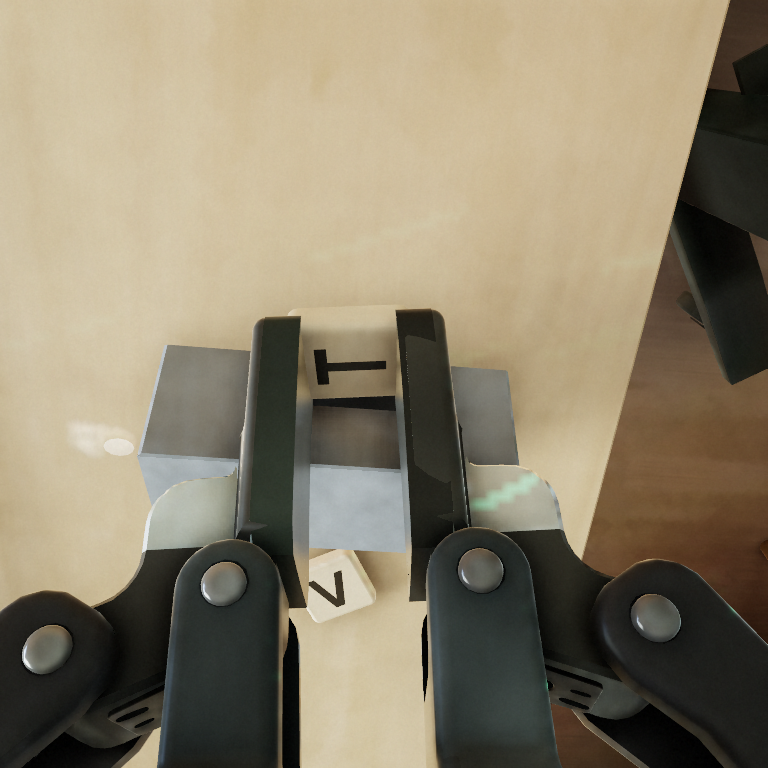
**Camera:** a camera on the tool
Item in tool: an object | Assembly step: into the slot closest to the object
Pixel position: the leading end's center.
(353, 389)

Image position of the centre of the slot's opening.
(344, 391)

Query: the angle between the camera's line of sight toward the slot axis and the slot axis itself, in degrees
37°

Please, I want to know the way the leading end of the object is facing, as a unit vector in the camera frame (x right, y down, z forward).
[0.00, 0.60, 0.80]

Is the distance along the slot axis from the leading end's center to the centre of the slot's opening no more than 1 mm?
No

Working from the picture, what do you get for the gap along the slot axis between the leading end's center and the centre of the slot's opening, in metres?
0.0069 m

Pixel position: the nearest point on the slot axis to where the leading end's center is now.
(347, 368)

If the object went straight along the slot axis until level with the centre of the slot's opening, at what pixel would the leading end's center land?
(349, 412)

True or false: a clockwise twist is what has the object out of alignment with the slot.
False

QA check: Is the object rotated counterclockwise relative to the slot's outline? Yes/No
Yes

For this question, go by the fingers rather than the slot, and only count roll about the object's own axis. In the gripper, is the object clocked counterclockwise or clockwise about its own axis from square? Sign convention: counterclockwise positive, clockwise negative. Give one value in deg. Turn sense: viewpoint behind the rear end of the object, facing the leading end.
0

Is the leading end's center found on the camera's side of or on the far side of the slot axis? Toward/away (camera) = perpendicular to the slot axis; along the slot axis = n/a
Camera's side

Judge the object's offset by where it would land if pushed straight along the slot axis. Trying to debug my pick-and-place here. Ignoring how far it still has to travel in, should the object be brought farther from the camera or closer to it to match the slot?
Farther
